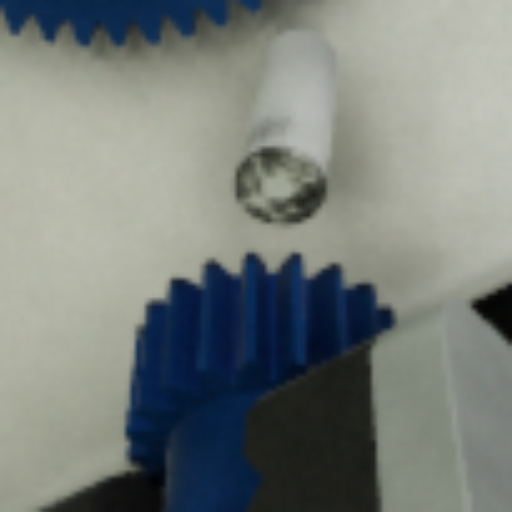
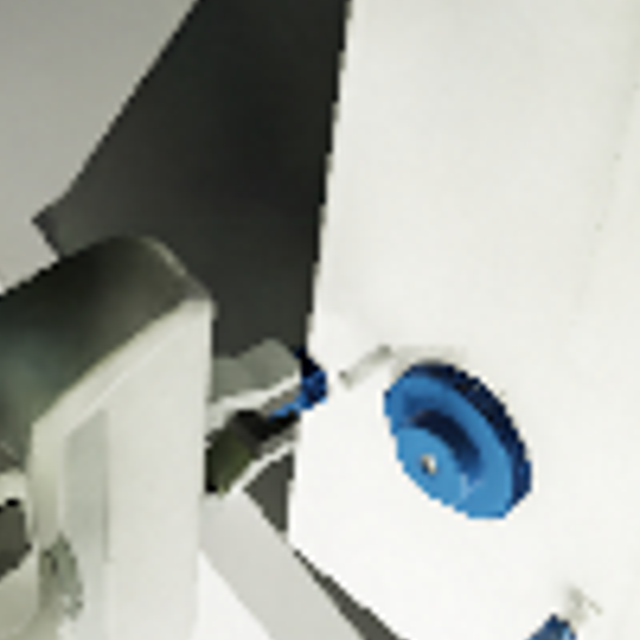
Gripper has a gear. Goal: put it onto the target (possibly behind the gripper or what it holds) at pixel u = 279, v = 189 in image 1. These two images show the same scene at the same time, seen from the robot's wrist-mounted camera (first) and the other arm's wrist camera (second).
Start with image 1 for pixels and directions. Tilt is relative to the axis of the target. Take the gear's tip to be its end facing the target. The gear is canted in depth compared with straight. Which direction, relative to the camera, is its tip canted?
Toward the camera

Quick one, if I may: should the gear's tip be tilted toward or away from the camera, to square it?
Away

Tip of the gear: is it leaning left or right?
Left.

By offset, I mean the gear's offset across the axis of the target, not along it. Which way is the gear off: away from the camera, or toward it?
away

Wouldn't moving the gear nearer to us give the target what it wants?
Yes

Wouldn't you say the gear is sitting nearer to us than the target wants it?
No
